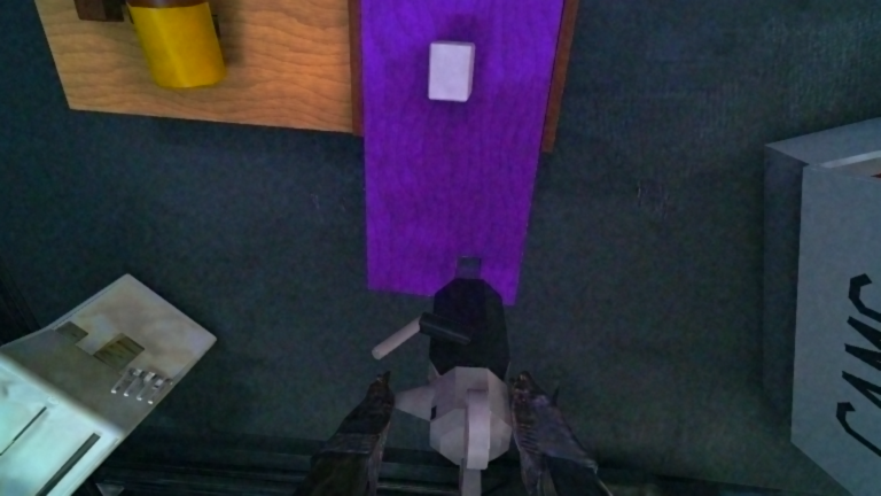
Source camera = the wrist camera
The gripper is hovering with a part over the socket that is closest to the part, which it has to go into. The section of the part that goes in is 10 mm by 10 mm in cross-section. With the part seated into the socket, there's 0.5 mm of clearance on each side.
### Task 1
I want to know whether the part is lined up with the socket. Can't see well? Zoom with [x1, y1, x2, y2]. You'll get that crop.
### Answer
[420, 220, 540, 340]
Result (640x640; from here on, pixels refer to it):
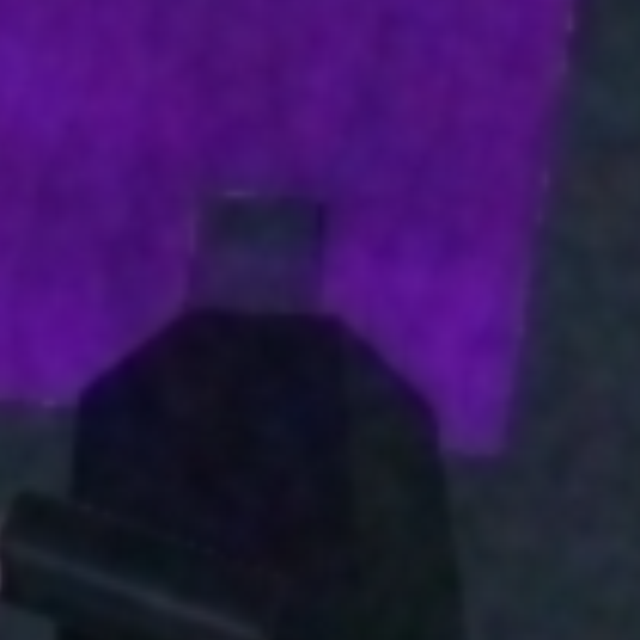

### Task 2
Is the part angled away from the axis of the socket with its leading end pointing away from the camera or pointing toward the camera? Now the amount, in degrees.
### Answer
toward, 2°

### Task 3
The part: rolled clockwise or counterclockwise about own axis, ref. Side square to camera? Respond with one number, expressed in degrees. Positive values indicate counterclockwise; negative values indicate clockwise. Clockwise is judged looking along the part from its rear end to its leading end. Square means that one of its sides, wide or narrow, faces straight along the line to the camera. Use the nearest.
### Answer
-4

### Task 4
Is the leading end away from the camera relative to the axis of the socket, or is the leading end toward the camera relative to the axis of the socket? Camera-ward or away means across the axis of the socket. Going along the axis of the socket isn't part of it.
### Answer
toward

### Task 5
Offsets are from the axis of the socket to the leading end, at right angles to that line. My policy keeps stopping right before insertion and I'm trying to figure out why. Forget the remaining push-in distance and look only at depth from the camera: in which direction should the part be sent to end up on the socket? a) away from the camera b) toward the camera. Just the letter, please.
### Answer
a
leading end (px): (248, 280)
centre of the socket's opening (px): (252, 256)
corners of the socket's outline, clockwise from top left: (191, 190), (324, 205), (311, 320), (182, 305)
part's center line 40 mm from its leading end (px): (255, 602)
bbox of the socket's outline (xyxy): [182, 190, 324, 320]
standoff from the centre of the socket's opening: 12 mm
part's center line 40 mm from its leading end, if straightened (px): (209, 578)
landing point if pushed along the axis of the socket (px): (257, 210)
